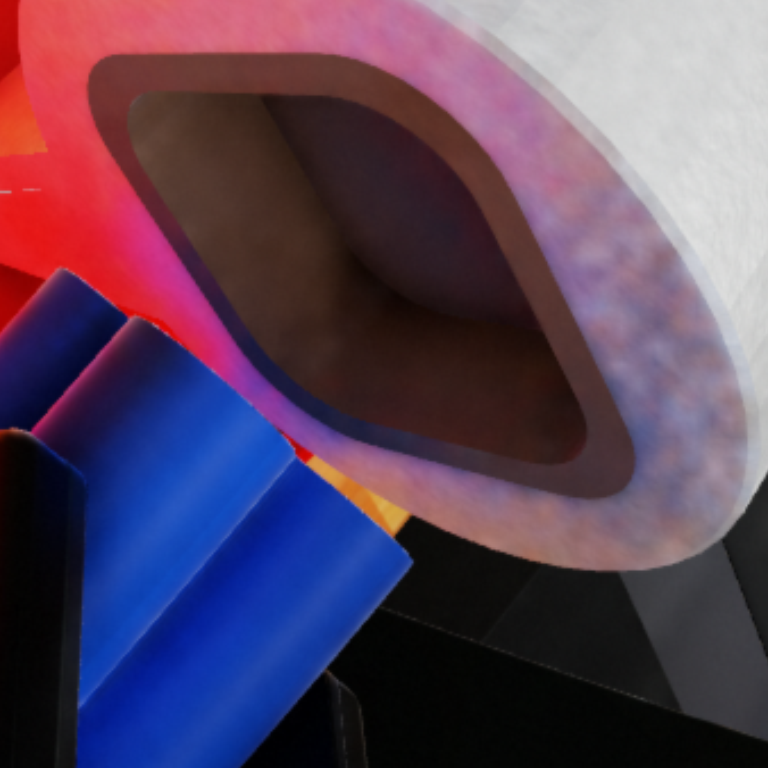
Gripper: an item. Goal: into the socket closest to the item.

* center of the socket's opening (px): (347, 281)
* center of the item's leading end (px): (232, 412)
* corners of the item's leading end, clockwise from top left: (35, 247), (194, 348), (446, 588), (258, 457)
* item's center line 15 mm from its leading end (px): (125, 536)
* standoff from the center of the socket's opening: 7.4 mm
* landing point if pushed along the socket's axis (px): (280, 357)
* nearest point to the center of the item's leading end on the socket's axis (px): (293, 344)
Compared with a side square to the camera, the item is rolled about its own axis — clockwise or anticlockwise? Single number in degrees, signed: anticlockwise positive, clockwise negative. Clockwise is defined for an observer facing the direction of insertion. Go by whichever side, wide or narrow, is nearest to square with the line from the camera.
-33
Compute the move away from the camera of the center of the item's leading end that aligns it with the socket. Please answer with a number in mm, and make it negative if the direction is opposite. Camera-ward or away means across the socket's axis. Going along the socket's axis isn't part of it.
-21.0
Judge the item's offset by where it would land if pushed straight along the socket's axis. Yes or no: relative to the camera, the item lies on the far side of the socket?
Yes
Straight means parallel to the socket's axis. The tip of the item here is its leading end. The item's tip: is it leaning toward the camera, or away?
toward
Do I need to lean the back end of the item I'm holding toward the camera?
Yes.
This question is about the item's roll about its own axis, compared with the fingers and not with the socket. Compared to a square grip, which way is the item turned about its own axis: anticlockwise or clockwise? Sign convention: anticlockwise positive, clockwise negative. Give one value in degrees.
4
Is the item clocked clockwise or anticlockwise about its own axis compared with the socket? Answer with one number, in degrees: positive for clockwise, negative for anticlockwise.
-4
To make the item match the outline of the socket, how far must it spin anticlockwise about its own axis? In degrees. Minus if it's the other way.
-4
